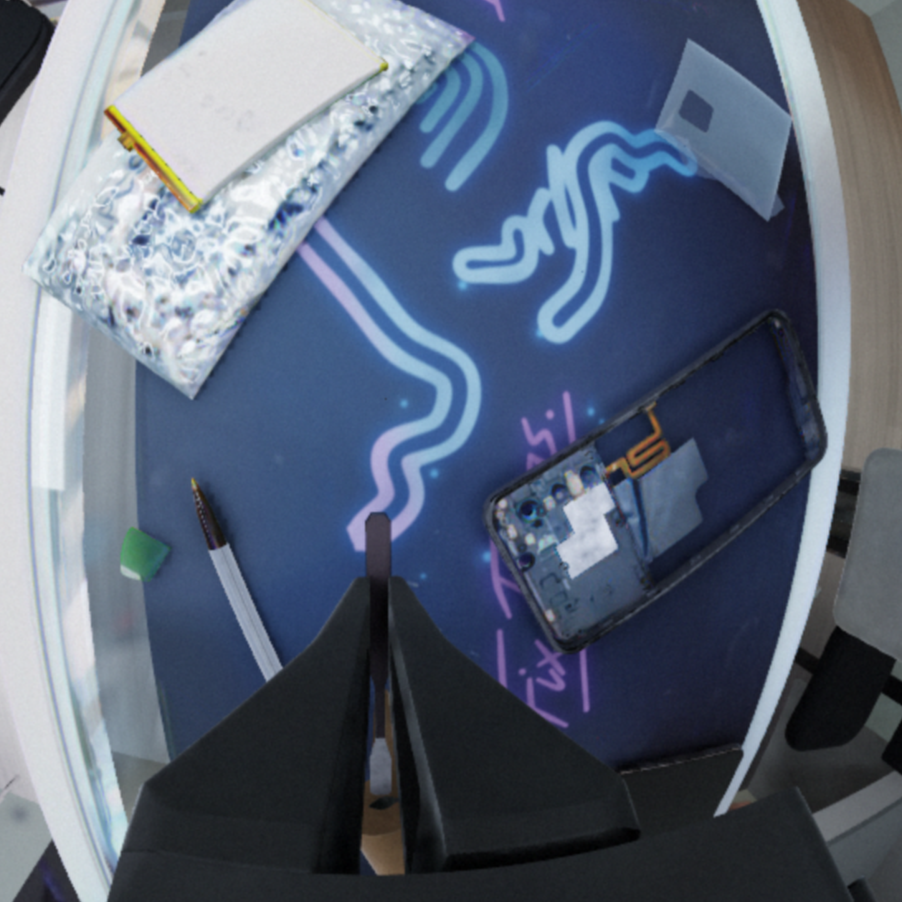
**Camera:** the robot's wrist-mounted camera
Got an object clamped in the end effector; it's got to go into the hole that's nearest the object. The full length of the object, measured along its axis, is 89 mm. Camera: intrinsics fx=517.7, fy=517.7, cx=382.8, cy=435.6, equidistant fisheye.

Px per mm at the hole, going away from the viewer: 2.2
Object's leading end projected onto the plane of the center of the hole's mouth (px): (382, 798)
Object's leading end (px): (381, 794)
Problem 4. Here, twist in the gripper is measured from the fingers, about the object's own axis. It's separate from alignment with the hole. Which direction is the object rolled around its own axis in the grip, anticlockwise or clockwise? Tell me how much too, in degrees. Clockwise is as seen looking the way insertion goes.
Unclear from this view: somewhere between 23.0 degrees clockwise and 6.0 degrees anticlockwise. A closer look or another angle would help.
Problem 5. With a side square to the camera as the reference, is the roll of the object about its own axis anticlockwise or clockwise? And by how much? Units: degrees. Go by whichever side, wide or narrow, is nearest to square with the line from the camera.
Can't tell exactly from this view: probably between 9.0 degrees clockwise and 19.0 degrees anticlockwise. I'd look again from closer, or from another side.
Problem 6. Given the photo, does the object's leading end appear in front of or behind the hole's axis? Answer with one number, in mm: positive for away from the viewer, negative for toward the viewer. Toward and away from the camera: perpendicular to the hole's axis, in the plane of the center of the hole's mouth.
2.1
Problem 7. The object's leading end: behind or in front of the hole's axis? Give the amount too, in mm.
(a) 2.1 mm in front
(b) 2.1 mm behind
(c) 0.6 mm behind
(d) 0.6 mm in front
b
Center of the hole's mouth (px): (383, 802)
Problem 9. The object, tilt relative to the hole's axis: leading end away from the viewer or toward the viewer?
Away
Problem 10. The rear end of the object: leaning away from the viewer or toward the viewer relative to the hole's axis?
Toward
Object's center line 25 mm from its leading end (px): (380, 737)
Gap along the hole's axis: 1.8 mm
